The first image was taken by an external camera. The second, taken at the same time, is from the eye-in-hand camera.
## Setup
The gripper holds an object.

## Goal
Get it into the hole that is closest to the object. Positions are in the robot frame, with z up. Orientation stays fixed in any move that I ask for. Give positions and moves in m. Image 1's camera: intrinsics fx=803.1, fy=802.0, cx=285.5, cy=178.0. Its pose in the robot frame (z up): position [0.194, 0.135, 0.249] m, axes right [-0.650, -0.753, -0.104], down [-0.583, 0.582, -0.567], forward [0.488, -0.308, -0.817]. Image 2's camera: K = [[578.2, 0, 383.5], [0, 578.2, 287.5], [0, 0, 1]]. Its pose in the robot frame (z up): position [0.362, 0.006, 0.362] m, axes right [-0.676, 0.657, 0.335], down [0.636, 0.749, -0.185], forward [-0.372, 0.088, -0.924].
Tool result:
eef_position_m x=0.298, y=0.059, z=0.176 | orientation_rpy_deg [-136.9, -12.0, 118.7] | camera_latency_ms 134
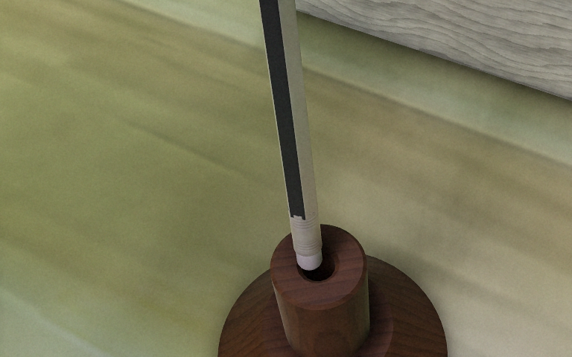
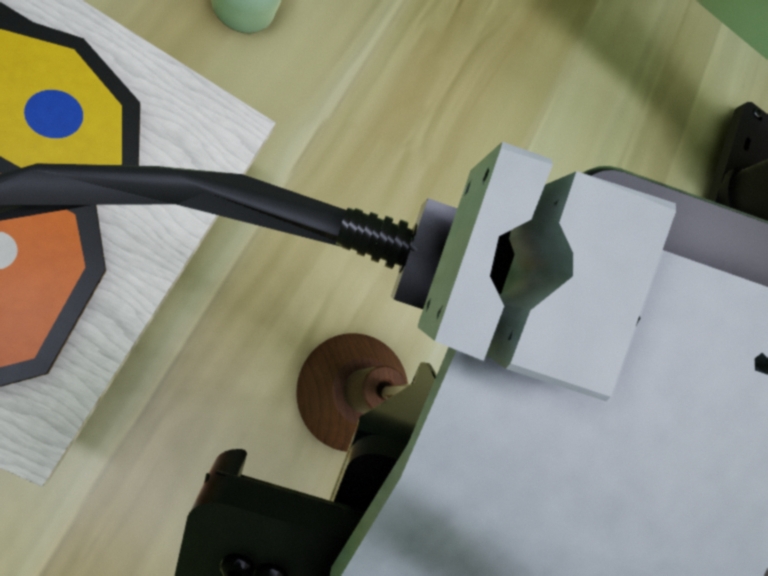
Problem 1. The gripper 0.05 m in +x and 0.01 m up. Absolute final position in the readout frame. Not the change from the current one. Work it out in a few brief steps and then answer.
Now at x=0.298, y=0.059, z=0.176
Move by x=0.050, y=0.000, z=0.010
x: 0.298 + 0.050 = 0.348
y: 0.059 + 0.000 = 0.059
z: 0.176 + 0.010 = 0.186
So: x=0.348, y=0.059, z=0.186

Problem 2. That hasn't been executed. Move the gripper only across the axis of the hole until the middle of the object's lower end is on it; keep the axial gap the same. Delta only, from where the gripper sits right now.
x=-0.001, y=-0.002, z=0.000
